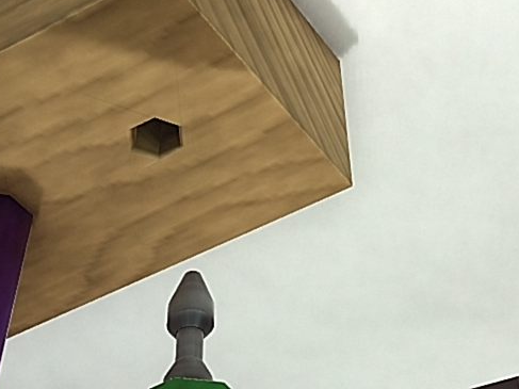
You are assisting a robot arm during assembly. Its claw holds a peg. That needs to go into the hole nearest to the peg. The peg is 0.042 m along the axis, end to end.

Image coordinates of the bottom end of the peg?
(192, 274)

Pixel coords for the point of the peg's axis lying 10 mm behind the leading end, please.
(189, 359)

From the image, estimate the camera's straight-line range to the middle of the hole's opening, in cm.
14.7 cm

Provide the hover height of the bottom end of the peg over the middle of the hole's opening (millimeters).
26 mm

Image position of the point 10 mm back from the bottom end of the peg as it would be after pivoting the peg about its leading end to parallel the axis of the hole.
(189, 364)

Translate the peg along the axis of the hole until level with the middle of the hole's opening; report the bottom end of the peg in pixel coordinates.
(200, 90)

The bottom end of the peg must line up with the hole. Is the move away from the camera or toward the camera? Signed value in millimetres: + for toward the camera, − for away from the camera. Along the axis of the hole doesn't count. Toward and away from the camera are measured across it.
-9

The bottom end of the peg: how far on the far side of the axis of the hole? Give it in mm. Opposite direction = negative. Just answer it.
-9

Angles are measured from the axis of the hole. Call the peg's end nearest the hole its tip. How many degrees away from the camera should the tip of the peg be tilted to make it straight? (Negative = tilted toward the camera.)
-5°
